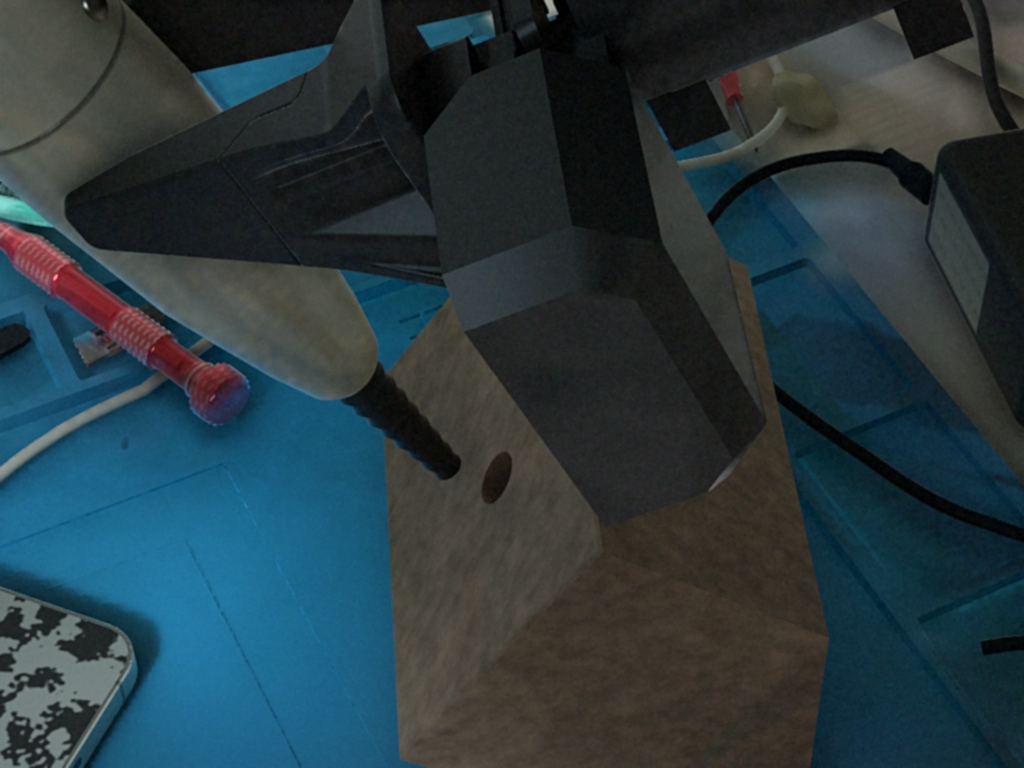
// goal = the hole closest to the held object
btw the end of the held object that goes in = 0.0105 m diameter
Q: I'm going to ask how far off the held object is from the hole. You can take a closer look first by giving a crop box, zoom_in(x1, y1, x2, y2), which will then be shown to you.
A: zoom_in(270, 360, 600, 690)
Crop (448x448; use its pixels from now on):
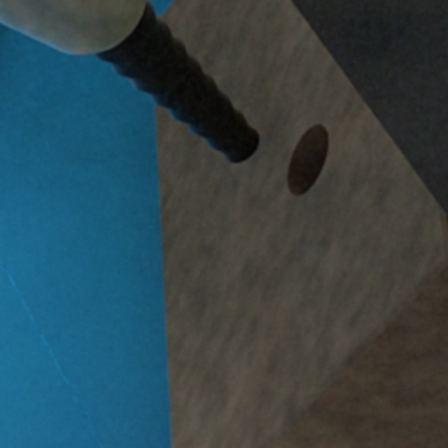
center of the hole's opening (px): [307, 160]
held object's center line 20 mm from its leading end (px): [172, 77]
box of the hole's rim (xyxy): [287, 124, 328, 196]
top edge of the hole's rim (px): [321, 124]
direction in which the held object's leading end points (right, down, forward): [0.49, 0.52, 0.70]
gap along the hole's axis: 7.1 mm
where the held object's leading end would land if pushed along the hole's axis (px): [281, 160]
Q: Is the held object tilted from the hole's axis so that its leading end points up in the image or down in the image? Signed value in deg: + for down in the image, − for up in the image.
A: 16
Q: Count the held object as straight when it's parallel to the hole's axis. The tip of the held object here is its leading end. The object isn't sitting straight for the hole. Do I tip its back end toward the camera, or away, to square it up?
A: Away
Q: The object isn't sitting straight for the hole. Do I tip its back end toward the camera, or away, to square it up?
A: Away
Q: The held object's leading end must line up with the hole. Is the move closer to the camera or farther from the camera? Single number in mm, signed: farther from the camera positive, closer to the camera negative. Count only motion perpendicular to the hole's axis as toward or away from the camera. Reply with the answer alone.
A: -8.6
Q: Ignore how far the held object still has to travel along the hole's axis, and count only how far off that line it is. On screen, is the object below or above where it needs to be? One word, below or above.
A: below
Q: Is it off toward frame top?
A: No
